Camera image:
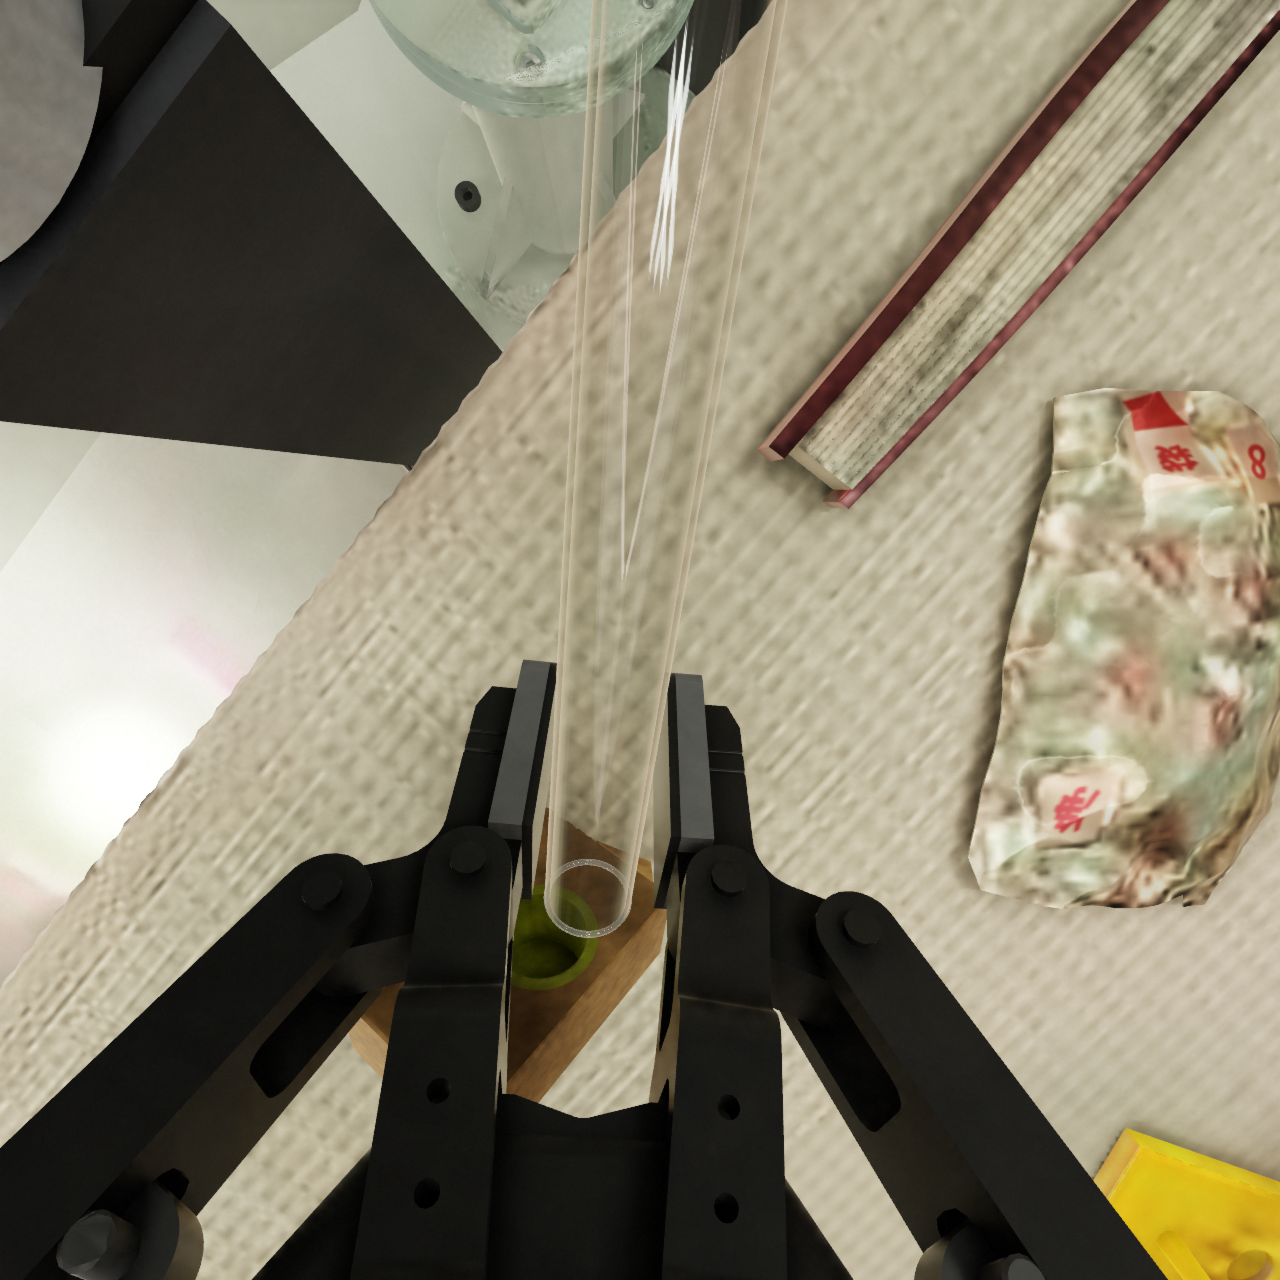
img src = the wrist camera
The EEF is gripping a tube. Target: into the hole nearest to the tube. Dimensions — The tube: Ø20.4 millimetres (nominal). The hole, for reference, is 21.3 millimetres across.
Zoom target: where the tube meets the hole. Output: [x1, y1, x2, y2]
[320, 660, 800, 1140]
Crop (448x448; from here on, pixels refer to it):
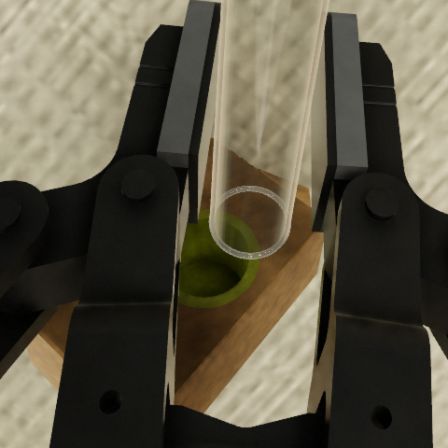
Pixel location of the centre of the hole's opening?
(206, 256)
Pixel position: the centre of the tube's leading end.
(250, 222)
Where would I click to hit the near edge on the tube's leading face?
(249, 260)
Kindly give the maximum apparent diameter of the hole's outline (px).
87
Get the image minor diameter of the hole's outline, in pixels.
78
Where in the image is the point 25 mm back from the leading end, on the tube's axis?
(257, 158)
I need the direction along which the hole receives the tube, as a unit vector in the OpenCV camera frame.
[-0.09, 0.78, 0.62]
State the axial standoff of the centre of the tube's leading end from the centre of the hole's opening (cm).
0.8
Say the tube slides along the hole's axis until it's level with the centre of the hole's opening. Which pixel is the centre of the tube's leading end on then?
(248, 240)
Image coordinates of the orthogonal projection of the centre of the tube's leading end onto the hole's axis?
(207, 237)
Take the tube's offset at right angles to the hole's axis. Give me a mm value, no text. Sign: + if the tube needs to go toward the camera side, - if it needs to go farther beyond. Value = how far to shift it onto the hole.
4
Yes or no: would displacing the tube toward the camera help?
Yes
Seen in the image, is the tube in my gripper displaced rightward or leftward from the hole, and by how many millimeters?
Rightward, 10 mm
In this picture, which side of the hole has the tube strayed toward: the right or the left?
It has strayed toward the right.
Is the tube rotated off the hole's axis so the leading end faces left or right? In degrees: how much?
1.1° left
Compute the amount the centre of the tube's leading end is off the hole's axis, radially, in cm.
1.1
